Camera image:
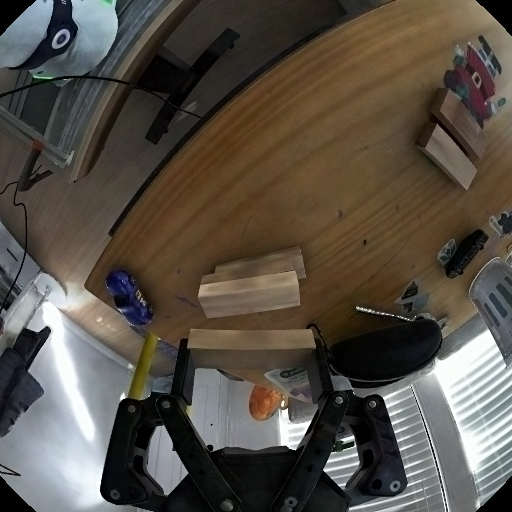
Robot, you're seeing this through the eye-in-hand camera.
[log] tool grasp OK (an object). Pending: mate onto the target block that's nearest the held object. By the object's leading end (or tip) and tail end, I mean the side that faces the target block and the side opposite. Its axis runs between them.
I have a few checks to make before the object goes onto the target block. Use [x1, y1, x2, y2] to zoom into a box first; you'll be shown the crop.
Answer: [130, 220, 320, 410]
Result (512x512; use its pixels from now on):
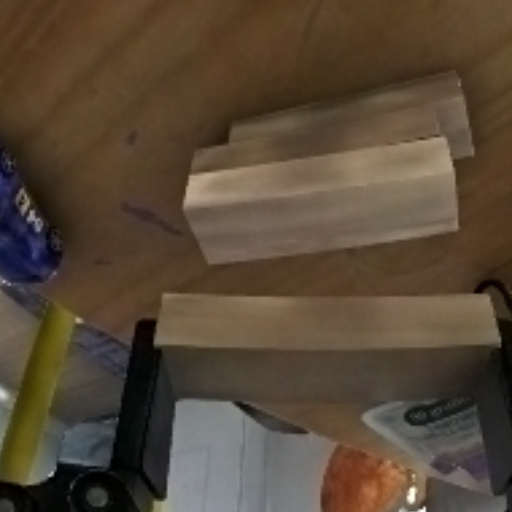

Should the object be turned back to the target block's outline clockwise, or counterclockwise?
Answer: counterclockwise

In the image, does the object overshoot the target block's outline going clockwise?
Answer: Yes.

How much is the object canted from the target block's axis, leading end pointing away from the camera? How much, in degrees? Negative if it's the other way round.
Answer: +2

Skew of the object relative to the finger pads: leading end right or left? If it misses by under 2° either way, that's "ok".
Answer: ok

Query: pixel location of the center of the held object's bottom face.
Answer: (326, 327)

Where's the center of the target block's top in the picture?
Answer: (322, 222)

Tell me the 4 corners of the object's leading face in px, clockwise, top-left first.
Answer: (162, 291), (489, 292), (469, 350), (178, 350)

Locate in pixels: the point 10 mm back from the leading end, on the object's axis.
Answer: (327, 362)

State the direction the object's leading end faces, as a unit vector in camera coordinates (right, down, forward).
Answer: [-0.04, -0.55, 0.83]

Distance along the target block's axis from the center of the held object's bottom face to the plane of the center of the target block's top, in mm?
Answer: 35.4 mm

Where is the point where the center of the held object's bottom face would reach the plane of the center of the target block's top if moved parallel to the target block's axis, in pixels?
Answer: (323, 222)
